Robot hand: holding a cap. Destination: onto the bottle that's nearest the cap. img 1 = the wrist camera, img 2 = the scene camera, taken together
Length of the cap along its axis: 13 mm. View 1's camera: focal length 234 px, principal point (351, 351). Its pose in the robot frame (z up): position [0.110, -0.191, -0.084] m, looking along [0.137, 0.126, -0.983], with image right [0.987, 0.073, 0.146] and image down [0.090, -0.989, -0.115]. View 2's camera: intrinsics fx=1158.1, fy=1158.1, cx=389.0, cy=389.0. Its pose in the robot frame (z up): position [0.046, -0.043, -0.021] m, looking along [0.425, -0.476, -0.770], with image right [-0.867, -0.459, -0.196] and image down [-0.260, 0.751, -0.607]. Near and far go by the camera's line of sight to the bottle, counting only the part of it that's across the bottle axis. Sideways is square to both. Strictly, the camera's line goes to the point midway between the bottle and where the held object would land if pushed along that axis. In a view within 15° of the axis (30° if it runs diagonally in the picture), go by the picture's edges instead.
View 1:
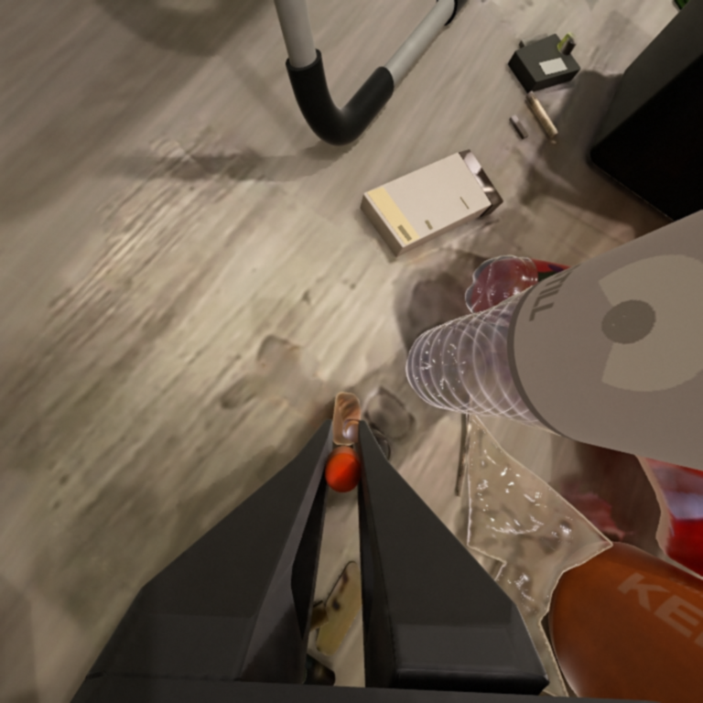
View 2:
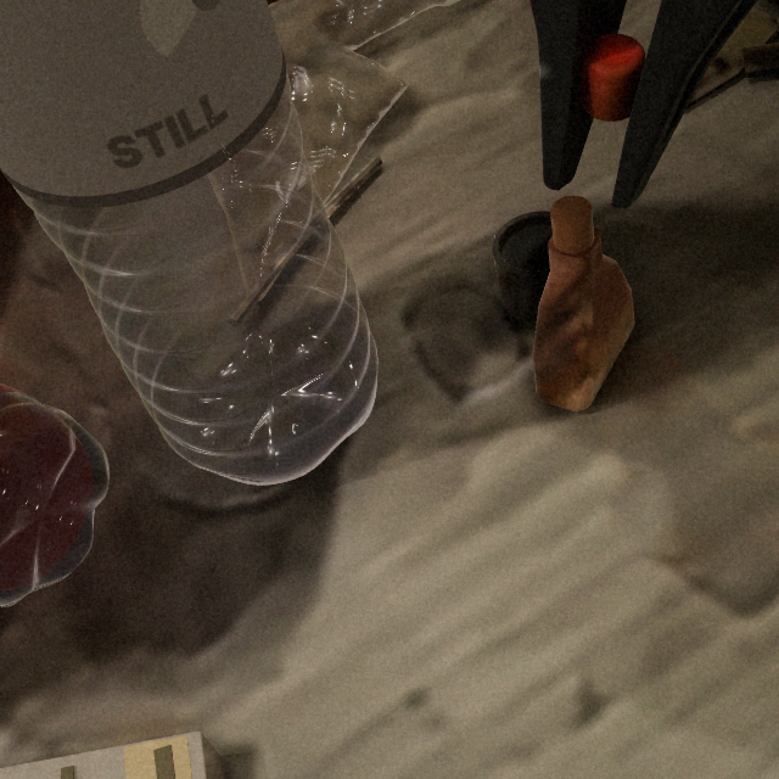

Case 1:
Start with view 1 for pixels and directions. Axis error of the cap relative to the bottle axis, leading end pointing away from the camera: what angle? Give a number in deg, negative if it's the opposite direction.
+8
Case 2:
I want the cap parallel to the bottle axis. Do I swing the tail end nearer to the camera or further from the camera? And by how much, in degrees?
further, 8 degrees
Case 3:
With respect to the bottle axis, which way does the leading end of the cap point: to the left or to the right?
right
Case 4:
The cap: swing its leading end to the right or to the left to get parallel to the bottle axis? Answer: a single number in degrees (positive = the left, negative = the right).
+4
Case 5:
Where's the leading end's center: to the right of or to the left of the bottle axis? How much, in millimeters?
left, 10 mm
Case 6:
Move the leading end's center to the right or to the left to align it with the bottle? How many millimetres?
right, 10 mm
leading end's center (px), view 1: (343, 462)
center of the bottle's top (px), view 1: (355, 433)
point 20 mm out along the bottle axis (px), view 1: (363, 443)
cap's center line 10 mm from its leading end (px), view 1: (343, 470)
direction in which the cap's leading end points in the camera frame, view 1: [-0.02, 0.21, 0.98]
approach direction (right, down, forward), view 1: [-0.15, 0.11, 0.98]
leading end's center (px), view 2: (611, 101)
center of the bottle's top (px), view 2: (570, 209)
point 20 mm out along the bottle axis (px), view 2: (563, 141)
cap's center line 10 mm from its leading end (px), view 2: (613, 65)
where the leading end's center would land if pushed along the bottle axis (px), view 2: (617, 202)
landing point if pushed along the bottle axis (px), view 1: (337, 442)
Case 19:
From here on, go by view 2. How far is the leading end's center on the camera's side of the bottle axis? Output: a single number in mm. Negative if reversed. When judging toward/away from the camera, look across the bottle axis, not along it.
-1
